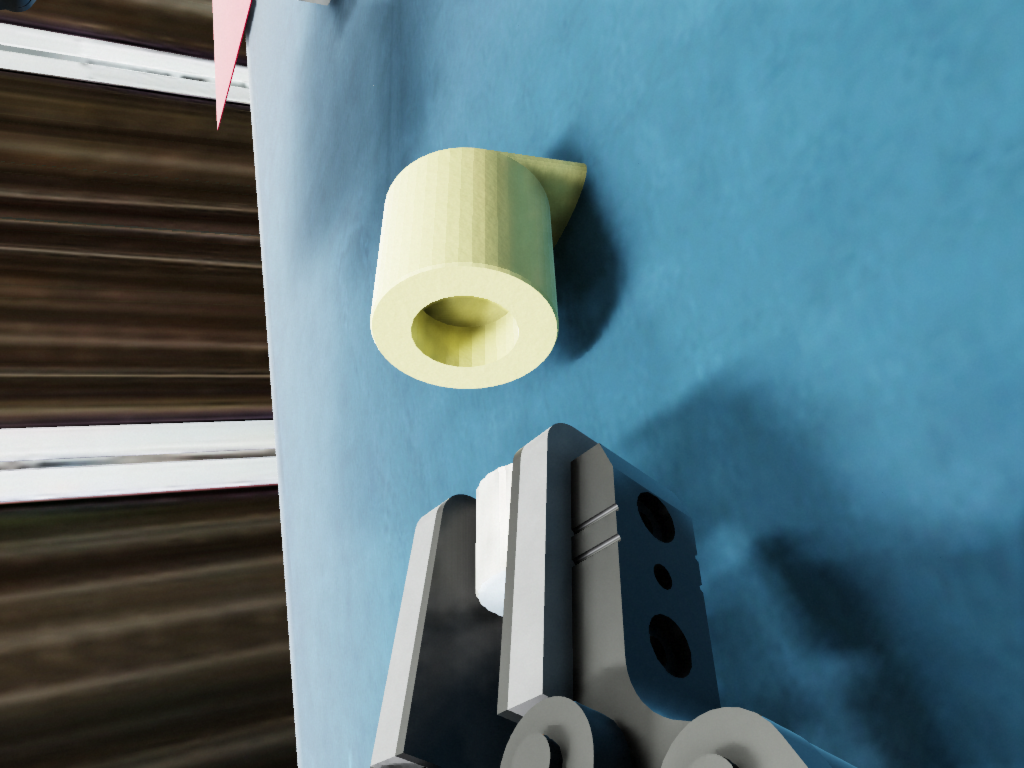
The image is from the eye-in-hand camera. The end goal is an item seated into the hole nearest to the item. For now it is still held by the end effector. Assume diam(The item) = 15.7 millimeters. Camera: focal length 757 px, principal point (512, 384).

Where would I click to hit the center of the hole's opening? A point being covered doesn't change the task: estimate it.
(465, 333)

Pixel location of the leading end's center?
(530, 492)

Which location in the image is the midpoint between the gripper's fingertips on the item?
(536, 538)

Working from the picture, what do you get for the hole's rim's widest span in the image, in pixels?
108

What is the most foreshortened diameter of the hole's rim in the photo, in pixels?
71

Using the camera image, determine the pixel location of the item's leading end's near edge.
(531, 459)

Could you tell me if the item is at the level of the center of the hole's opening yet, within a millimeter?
no

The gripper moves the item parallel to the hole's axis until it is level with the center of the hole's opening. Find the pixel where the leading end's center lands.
(523, 322)

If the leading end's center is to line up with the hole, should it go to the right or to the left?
left

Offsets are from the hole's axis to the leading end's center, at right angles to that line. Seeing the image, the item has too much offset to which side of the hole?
The right

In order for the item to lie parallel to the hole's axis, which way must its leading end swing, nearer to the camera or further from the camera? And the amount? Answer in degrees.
6° nearer

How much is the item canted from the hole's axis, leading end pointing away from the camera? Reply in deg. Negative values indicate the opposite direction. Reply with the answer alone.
6

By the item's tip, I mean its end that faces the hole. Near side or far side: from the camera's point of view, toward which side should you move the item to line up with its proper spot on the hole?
Far side
